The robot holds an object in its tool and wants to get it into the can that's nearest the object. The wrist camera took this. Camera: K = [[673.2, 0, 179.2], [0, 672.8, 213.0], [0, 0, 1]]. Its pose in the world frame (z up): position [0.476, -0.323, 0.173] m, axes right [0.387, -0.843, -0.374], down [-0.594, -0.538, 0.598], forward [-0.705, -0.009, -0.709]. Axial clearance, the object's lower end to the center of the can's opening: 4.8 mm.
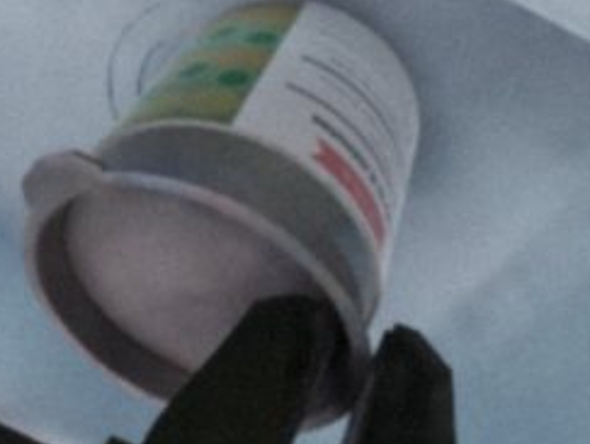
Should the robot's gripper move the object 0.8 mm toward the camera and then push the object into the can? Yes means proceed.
No. Tilt the object's rear end 3.3 deg toward the camera, pivoting on its leading end. Then make that move, and push it straight in.
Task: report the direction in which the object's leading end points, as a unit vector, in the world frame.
[0.06, 0.01, -1.00]
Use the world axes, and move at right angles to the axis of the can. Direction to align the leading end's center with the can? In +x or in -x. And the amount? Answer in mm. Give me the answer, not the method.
+x, 0.8 mm
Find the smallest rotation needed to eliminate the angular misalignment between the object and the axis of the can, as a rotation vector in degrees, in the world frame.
[0, 3, 0]
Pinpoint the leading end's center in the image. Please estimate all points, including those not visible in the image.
(204, 281)
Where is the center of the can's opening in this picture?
(213, 261)
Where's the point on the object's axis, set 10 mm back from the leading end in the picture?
(183, 320)
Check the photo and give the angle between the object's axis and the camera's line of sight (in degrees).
52.1 deg
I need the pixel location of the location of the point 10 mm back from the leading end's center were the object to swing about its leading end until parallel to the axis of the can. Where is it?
(184, 318)
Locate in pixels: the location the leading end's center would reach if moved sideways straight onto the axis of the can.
(205, 278)
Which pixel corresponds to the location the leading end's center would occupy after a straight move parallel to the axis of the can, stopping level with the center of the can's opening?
(212, 264)
